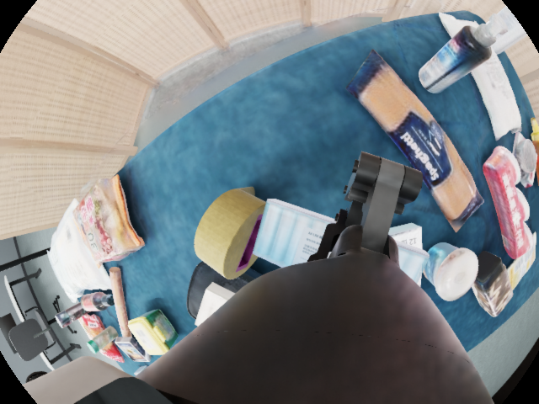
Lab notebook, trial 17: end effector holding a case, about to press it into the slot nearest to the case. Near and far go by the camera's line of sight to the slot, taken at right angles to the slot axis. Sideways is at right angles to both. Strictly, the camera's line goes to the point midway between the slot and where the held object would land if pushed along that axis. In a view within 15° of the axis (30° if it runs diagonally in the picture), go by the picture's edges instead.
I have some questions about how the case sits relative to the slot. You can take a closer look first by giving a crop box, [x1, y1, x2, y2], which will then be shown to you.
[190, 110, 370, 290]
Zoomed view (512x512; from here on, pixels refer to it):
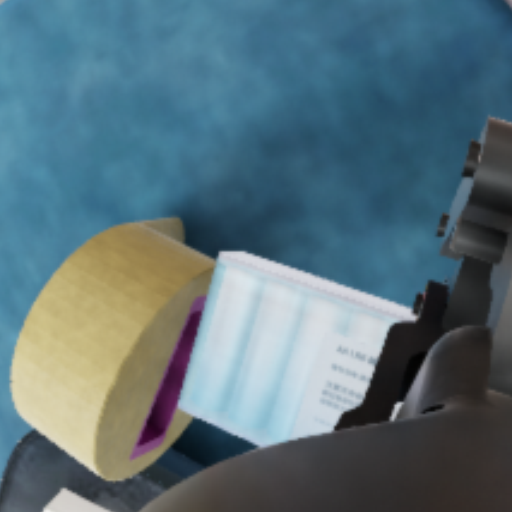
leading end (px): [206, 328]
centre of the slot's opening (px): [176, 378]
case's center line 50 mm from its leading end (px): [348, 385]
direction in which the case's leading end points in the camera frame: [-0.85, -0.30, 0.42]
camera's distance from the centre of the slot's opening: 23.2 cm
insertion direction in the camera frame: [-0.83, -0.41, 0.37]
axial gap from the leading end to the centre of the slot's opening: 13 mm
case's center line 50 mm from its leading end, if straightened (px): [342, 401]
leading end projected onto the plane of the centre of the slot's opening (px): [175, 311]
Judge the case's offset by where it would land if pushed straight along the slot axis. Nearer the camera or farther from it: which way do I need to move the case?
Farther from it.
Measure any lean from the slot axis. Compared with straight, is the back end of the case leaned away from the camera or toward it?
Toward the camera
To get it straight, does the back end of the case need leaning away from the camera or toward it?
Away from the camera
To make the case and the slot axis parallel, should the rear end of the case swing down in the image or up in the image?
down
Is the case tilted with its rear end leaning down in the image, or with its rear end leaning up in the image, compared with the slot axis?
up
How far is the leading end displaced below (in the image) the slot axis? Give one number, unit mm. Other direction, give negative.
-21
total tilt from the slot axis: 7°
